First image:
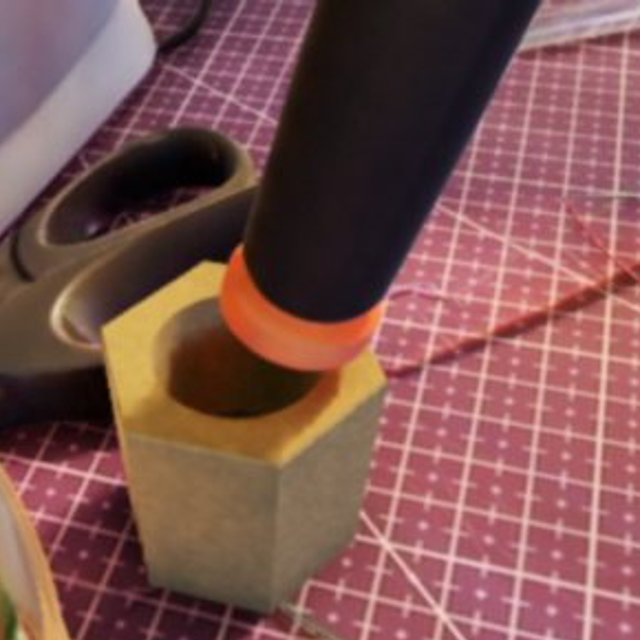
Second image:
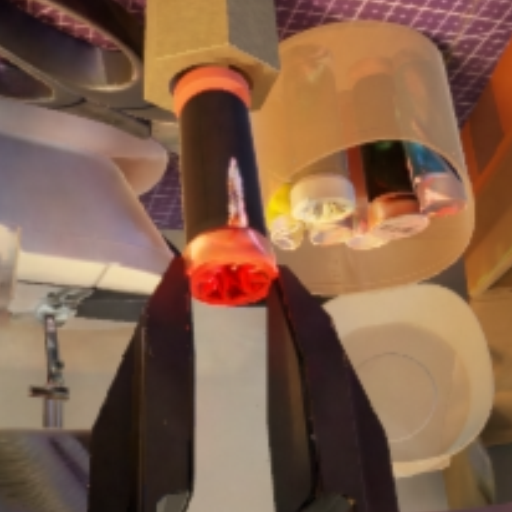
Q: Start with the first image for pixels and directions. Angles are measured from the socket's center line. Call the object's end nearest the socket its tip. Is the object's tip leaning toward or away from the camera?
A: It's leaning away from the camera.
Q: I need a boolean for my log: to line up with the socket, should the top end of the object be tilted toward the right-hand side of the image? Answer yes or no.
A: no
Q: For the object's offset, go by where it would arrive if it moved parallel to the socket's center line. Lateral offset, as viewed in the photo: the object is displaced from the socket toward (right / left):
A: Right
